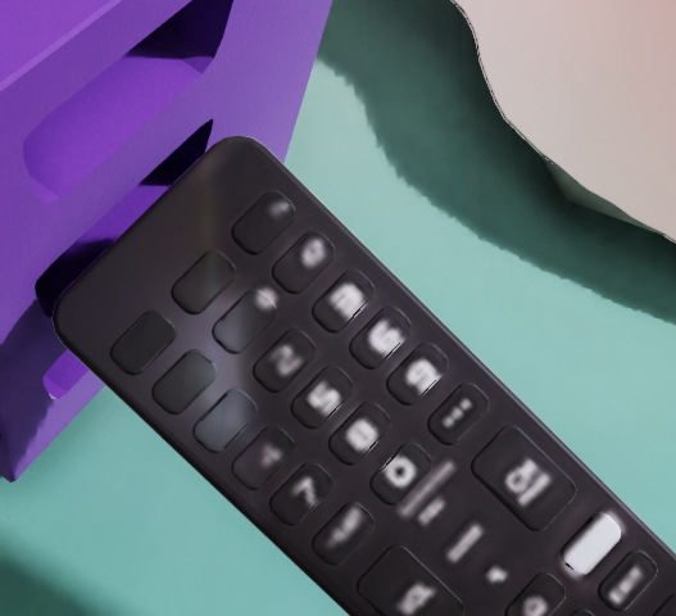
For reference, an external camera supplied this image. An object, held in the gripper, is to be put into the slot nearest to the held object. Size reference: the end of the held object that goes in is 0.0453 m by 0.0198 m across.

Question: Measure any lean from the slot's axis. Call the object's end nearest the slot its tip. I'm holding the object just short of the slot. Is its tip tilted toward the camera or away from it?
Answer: Toward the camera.
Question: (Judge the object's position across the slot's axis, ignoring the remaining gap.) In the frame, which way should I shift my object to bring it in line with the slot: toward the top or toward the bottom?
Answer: bottom
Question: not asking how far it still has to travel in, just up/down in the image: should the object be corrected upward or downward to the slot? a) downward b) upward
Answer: a
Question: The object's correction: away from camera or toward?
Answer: Away from the camera.
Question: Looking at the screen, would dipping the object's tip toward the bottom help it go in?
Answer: Yes
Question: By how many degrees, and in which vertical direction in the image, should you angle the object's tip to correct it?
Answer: 9° down
